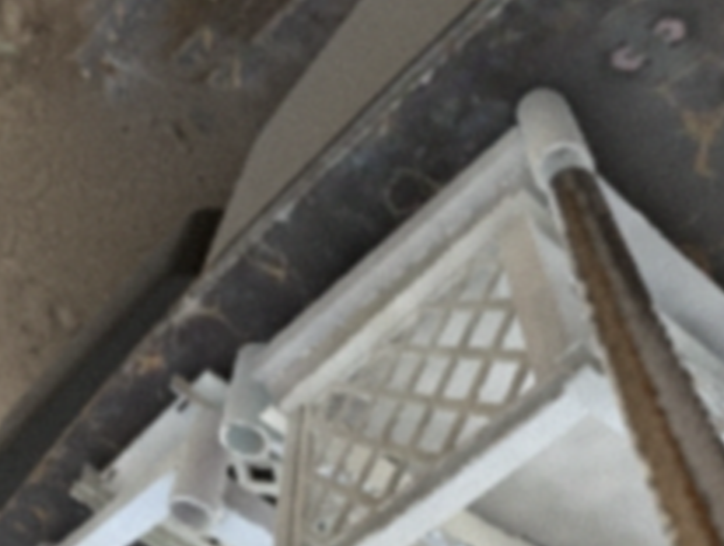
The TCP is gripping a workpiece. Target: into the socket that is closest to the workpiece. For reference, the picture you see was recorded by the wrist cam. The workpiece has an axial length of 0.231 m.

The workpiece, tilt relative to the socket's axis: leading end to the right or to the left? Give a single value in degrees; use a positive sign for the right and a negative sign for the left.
0
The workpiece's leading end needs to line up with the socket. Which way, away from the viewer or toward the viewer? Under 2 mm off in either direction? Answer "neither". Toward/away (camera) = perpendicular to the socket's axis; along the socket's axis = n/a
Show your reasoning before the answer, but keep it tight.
Leading end at (573, 190), socket at (564, 169)
Gap along the axis ≈ 28.0 mm
Pushed straight in, it lands at (558, 153)
Its miss has a component of 17.6 px toward the viewer
Scale that way ≈ 2.73 px/mm
Offset = 17.6 / 2.73 = 6.4 mm
Final answer: Away
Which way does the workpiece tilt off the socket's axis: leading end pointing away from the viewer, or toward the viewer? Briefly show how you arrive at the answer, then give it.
Leading end at (573, 190)
50 mm back along its center line: (602, 267)
If it were straight, that would be at (607, 276)
The difference has a component of 9.5 px toward the viewer
At about 3.34 px/mm, that's 9.5 / 3.34 = 2.8 mm
Its rear end leans asin(2.8 / 50) = 3° that way, so its leading end points away from the viewer
Final answer: Away
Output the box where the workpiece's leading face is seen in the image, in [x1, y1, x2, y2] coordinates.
[547, 165, 598, 213]
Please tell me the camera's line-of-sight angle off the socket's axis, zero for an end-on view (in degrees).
26°
